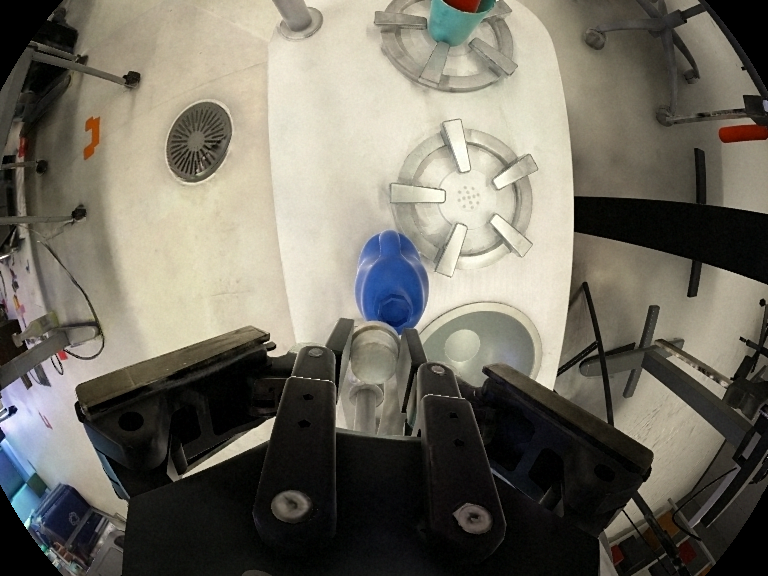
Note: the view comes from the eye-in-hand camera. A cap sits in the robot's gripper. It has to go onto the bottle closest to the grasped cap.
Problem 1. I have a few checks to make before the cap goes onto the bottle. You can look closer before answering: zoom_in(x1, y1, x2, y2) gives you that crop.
zoom_in(310, 270, 440, 400)
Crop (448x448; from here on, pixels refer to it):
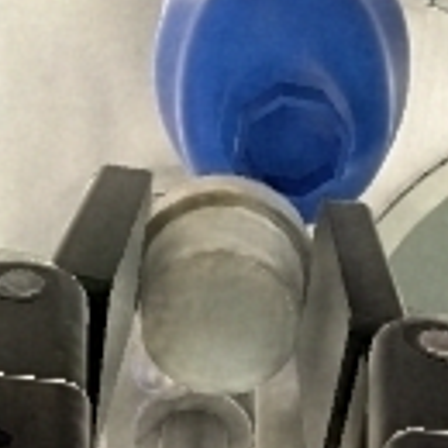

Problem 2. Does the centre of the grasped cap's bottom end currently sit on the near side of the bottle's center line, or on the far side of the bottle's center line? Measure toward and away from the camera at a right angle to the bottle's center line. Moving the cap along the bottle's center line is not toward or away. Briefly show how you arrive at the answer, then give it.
Leading end at (223, 259), bottle at (292, 152)
Gap along the axis ≈ 31.3 mm
Pushed straight on, it lands at (226, 173)
Its miss has a component of 18.1 px to the far side
Scale that way ≈ 5.57 px/mm
Offset = 18.1 / 5.57 = 3.2 mm
Answer: Far side

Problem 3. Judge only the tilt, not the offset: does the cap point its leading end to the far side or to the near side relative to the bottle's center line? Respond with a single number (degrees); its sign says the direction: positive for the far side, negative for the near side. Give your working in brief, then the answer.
Leading end at (223, 259)
20 mm back along its center line: (219, 313)
If it were straight, that would be at (220, 334)
The difference has a component of 19.6 px to the near side
At about 7.06 px/mm, that's 19.6 / 7.06 = 2.8 mm
Its tail end leans asin(2.8 / 20) = 8° that way, so its leading end points to the far side
Answer: 8

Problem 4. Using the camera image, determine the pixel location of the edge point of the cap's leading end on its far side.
(227, 340)

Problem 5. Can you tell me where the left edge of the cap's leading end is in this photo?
(133, 262)

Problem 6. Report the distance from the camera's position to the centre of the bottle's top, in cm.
17.0 cm

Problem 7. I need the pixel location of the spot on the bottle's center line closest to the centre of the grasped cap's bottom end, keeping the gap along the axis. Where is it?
(303, 234)
